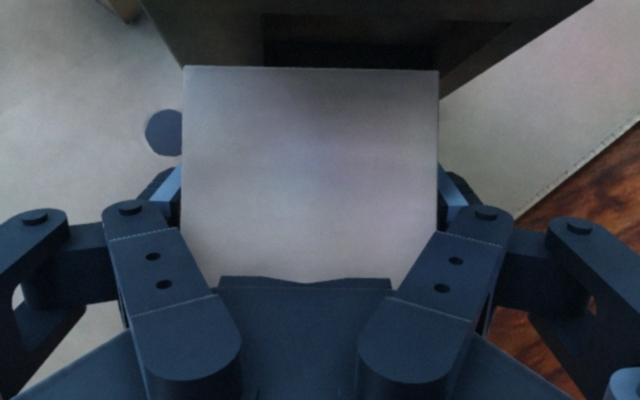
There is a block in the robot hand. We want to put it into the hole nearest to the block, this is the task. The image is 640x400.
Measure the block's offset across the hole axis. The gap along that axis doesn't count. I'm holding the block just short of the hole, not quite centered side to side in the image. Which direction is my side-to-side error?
Leftward.
